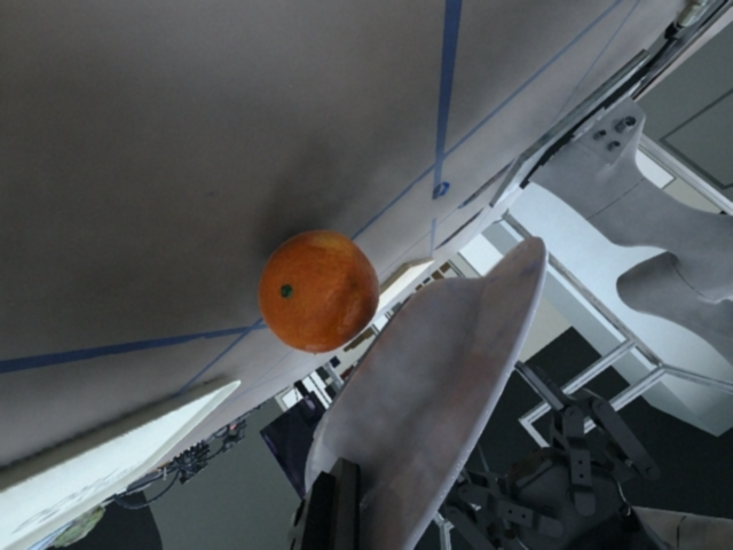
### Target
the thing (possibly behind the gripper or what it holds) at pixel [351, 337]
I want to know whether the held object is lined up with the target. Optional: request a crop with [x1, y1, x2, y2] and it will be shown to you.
[220, 250, 470, 500]
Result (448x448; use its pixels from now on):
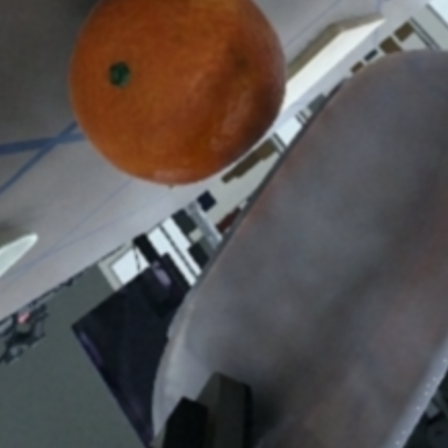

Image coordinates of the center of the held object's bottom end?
(266, 199)

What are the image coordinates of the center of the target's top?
(235, 157)

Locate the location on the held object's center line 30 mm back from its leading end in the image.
(338, 253)

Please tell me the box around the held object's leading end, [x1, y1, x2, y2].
[166, 76, 348, 336]

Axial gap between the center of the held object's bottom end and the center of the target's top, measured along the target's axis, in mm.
18 mm

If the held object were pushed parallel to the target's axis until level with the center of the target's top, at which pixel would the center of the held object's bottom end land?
(234, 158)

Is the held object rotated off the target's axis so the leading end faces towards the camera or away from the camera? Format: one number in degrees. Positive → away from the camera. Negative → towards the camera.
6

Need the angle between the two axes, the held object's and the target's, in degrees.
16°
